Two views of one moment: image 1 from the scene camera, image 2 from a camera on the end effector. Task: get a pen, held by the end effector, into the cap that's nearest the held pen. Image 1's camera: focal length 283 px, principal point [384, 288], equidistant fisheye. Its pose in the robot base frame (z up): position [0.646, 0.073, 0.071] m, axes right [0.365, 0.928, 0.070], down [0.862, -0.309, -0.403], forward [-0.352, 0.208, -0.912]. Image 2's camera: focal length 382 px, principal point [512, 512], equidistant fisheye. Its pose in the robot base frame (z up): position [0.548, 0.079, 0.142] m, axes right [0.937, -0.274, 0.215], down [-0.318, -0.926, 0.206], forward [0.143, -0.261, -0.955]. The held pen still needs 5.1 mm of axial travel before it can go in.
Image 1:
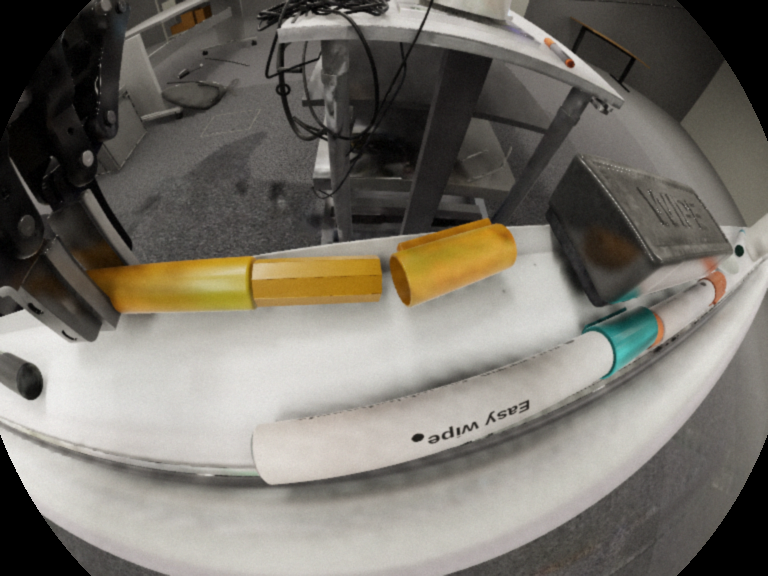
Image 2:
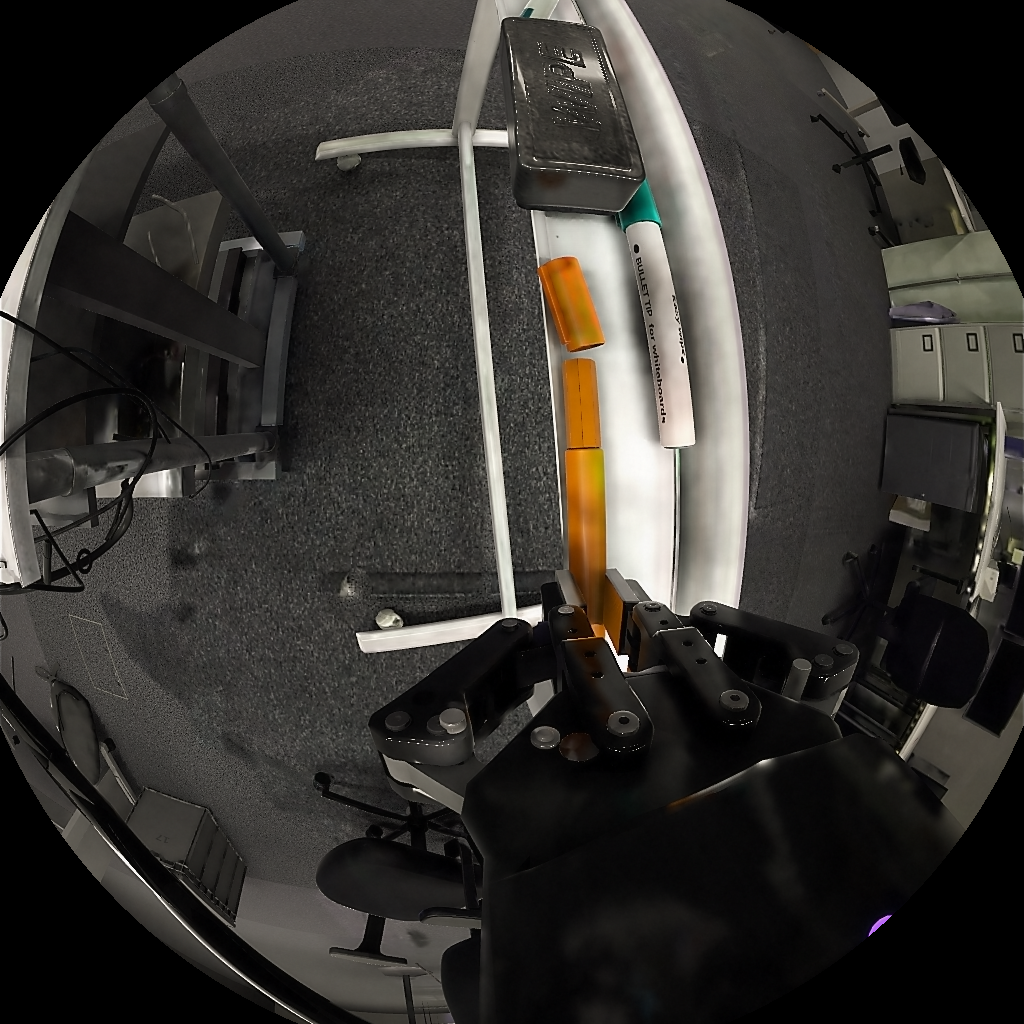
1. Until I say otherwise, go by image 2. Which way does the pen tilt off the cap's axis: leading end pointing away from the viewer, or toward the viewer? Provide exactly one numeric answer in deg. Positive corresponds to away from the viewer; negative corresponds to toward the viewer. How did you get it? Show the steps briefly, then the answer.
If it were straight, the pen would be seen about 86° from end-on
It's seen about 75° from end-on
Its back end leans 86 - 75 = 11° toward the viewer, so its leading end points away from the viewer
Answer: 11

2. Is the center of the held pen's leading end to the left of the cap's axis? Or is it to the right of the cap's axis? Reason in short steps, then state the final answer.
Leading end at [578, 362], cap at [586, 347]
Gap along the axis ≈ 5.1 mm
Pushed straight in, it lands at [575, 350]
Its miss has a component of 12.0 px to the left
Scale that way ≈ 2.43 px/mm
Offset = 12.0 / 2.43 = 4.9 mm
Answer: Left

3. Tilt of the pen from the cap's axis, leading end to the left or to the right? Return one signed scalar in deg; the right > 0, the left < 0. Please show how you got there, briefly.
Leading end at [578, 362]
50 mm back along its center line: [585, 483]
If it were straight, that would be at [607, 477]
The difference has a component of 21.6 px to the left
At about 2.38 px/mm, that's 21.6 / 2.38 = 9.1 mm
Its back end leans asin(9.1 / 50) = 10° that way, so its leading end points to the right
Answer: 10

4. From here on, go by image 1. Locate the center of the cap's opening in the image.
[399, 281]

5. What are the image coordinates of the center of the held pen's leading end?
[377, 278]

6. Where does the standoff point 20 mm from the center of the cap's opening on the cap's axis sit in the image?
[332, 303]

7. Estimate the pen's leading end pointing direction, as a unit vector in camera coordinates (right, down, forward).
[0.98, -0.04, 0.21]

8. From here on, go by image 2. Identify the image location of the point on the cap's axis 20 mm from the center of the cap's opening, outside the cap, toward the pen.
[599, 394]

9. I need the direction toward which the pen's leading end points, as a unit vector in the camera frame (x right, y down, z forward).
[-0.05, -0.99, -0.12]

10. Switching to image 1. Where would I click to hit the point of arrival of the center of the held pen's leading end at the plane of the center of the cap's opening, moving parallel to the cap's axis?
[393, 273]
